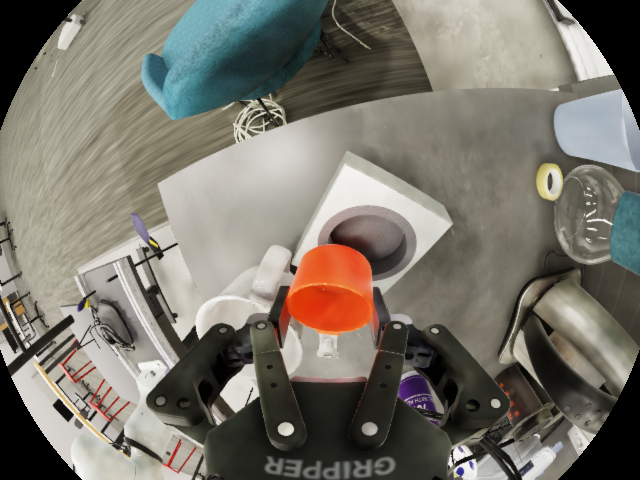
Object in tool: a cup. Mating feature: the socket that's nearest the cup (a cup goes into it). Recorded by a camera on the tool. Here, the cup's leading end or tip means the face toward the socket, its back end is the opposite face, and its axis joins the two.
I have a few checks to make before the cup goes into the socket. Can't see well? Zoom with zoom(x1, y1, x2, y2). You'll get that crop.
zoom(220, 150, 450, 380)
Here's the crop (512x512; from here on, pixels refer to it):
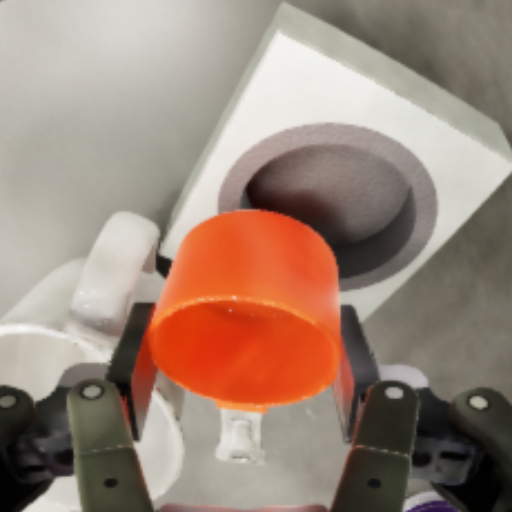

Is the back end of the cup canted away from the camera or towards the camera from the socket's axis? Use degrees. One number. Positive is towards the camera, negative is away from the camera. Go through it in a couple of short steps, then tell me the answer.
Leading end at [256, 267]
30 mm back along its center line: [245, 344]
If it were straight, that would be at [245, 345]
The difference has a component of 0.2 px towards the camera
At about 2.04 px/mm, that's 0.2 / 2.04 = 0.1 mm
Its back end leans asin(0.1 / 30) = 0° that way
=> 0

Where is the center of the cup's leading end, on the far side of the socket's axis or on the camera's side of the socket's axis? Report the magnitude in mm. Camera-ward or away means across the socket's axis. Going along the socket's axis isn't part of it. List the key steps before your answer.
Leading end at [256, 267], socket at [327, 219]
Gap along the axis ≈ 10.8 mm
Pushed straight in, it lands at [259, 243]
Its miss has a component of 28.4 px away from the camera
Scale that way ≈ 2.29 px/mm
Offset = 28.4 / 2.29 = 12.4 mm
=> far side, 12.4 mm
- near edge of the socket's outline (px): [336, 143]
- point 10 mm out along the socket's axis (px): [327, 241]
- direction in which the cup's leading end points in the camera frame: [0.15, -0.63, 0.76]
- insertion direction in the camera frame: [0.15, -0.63, 0.76]
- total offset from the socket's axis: 24.6 mm
